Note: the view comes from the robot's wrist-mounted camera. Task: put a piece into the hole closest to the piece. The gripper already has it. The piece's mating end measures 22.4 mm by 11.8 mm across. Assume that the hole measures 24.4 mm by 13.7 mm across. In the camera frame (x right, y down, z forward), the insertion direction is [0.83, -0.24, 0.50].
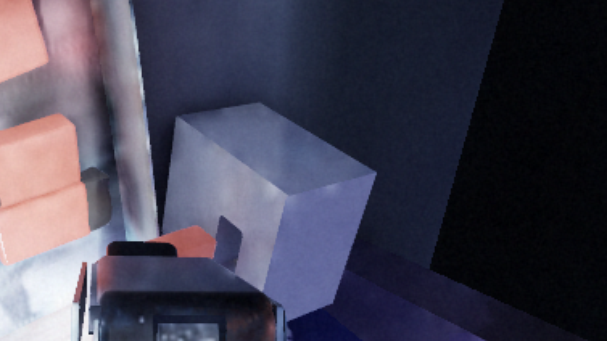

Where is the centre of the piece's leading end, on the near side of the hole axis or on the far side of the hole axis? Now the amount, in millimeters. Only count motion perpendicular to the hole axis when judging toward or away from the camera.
3.7 mm to the near side
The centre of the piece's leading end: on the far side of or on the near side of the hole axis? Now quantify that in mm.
3.7 mm to the near side
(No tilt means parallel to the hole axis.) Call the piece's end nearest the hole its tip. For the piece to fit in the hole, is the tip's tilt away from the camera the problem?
Yes
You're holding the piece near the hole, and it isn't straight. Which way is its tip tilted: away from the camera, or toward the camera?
away
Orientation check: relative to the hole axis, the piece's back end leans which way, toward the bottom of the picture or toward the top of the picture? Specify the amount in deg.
3 degrees down
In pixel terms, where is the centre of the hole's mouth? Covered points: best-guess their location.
(225, 250)
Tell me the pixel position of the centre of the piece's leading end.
(203, 257)
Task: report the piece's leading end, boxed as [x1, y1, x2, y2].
[190, 225, 217, 286]
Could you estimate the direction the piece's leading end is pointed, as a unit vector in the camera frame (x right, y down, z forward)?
[0.79, -0.27, 0.54]
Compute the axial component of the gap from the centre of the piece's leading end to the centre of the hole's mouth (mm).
12.4
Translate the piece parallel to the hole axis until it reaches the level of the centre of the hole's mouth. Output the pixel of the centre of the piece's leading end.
(231, 248)
